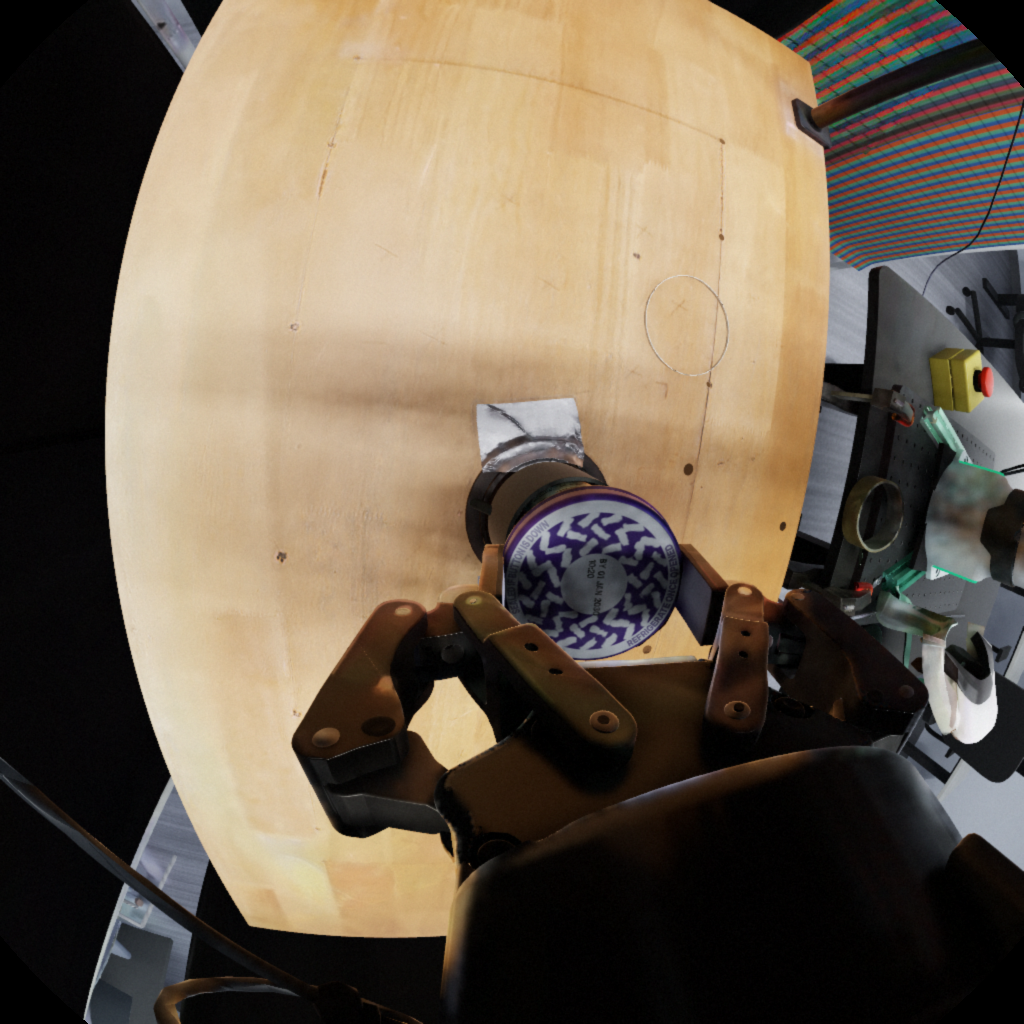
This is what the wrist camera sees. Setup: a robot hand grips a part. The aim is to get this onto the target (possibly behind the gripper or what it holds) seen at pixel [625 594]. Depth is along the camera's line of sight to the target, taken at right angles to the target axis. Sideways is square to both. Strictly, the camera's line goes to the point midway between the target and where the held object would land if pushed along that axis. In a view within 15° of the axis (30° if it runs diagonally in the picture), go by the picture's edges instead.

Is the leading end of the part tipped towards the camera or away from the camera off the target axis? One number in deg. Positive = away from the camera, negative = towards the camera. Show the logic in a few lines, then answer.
Leading end at [590, 574]
10 mm back along its center line: [594, 586]
If it were straight, that would be at [601, 584]
The difference has a component of 3.0 px towards the camera
At about 2.38 px/mm, that's 3.0 / 2.38 = 1.3 mm
Its rear end leans asin(1.3 / 10) = 7° that way, so its leading end points away from the camera
Answer: 7
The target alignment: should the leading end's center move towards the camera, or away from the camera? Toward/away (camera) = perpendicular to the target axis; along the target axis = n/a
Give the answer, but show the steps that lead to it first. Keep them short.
Leading end at [590, 574], target at [625, 594]
Gap along the axis ≈ 20.5 mm
Pushed straight on, it lands at [571, 555]
Its miss has a component of 66.1 px towards the camera
Scale that way ≈ 1.97 px/mm
Offset = 66.1 / 1.97 = 33.6 mm
Answer: Away
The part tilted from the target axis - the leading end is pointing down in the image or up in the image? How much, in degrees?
12 degrees up
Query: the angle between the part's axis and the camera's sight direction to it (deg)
27
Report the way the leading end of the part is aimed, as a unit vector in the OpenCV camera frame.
[0.01, -0.31, 0.95]
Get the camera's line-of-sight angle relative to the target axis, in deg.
37
